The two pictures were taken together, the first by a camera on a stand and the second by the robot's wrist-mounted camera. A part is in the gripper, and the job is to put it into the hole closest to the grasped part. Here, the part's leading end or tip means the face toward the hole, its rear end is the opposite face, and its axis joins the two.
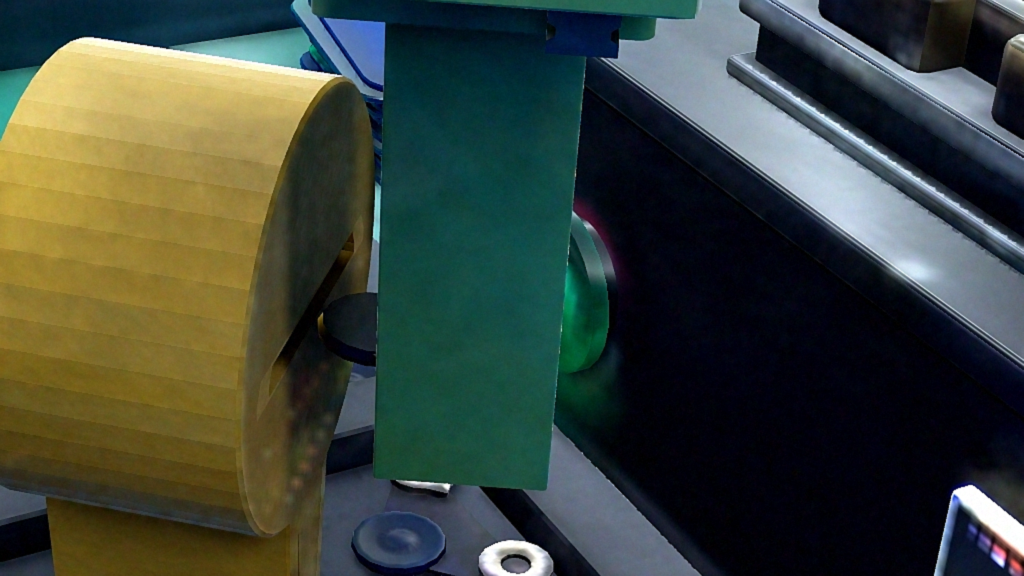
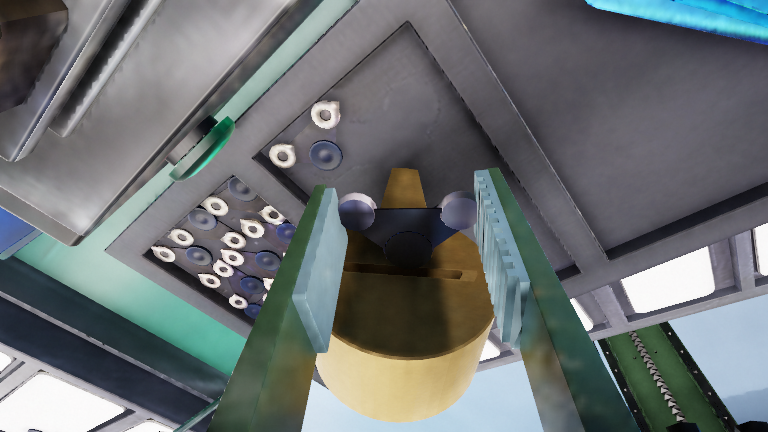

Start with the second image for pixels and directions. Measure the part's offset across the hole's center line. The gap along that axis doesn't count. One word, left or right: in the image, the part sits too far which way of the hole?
right

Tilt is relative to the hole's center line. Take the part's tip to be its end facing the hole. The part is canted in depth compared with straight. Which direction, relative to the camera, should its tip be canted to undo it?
Away from the camera

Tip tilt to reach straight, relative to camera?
4° away from the camera.

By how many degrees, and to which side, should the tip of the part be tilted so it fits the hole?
5° to the left

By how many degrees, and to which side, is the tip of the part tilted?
5° to the right

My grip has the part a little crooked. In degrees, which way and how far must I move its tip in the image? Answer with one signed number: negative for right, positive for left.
5°
